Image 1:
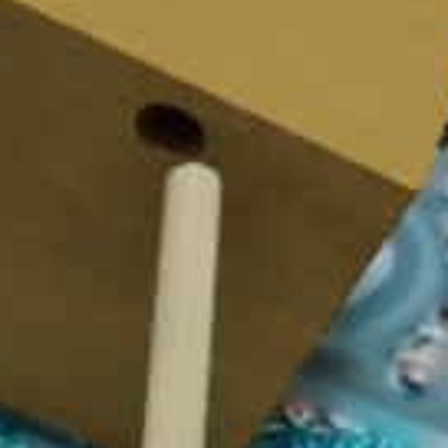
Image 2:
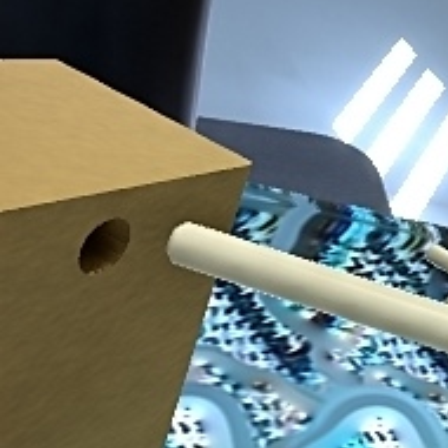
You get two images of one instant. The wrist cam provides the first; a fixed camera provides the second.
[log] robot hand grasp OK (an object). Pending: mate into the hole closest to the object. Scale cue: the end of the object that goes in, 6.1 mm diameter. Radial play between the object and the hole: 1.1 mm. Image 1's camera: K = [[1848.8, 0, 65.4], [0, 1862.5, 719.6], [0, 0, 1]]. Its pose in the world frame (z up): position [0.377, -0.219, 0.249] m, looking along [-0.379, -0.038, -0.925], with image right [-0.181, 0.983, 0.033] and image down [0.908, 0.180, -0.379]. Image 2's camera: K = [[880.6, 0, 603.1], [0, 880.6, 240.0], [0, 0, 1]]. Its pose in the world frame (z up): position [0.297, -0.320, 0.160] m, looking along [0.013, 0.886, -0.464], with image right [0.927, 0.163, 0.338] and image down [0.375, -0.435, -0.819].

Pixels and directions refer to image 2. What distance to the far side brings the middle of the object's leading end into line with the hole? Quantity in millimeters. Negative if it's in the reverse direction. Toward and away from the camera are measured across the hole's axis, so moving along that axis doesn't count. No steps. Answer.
-2
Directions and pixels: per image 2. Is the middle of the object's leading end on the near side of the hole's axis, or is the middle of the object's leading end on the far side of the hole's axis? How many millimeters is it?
Far side, 2 mm
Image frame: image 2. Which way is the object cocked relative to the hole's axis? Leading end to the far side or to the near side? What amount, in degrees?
Near side, 10.7°
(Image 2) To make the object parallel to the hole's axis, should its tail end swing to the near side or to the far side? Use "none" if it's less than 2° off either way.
Near side
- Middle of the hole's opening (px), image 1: [170, 132]
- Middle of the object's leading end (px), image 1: [194, 175]
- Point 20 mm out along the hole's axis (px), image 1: [108, 271]
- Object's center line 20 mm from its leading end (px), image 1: [182, 328]
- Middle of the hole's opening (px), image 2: [105, 246]
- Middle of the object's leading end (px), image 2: [174, 240]
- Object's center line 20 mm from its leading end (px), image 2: [318, 286]
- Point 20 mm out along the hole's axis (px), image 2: [229, 315]
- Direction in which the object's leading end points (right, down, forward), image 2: [-0.94, -0.32, -0.08]
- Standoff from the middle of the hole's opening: 6 mm
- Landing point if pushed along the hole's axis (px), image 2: [135, 219]
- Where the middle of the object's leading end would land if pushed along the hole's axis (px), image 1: [213, 131]
